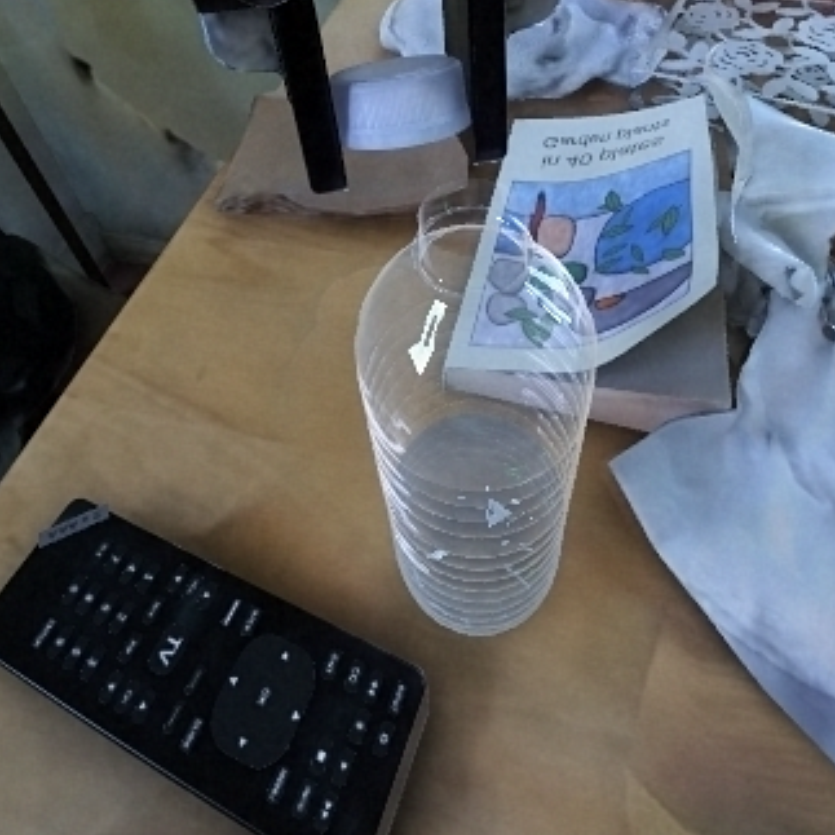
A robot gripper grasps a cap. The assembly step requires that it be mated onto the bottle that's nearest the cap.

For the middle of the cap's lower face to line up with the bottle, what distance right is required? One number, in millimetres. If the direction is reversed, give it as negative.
13.5
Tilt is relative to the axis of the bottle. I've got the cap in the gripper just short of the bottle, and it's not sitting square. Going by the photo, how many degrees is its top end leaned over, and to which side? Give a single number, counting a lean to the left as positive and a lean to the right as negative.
4°
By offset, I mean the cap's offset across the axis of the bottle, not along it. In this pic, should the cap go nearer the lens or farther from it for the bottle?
Nearer
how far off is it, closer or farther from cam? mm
farther, 4.8 mm
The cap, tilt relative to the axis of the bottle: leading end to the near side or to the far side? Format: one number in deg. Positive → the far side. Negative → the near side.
-22
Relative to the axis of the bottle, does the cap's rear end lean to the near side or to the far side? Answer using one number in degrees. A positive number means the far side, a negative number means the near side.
22
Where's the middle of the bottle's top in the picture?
(473, 245)
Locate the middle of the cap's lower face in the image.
(402, 127)
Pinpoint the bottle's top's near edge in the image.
(478, 295)
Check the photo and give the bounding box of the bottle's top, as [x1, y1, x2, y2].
[412, 203, 535, 294]
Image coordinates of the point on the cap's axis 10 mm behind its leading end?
(395, 78)
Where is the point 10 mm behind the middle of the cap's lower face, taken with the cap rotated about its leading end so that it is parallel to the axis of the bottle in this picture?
(398, 85)
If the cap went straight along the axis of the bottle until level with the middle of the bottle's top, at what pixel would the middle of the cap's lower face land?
(413, 233)
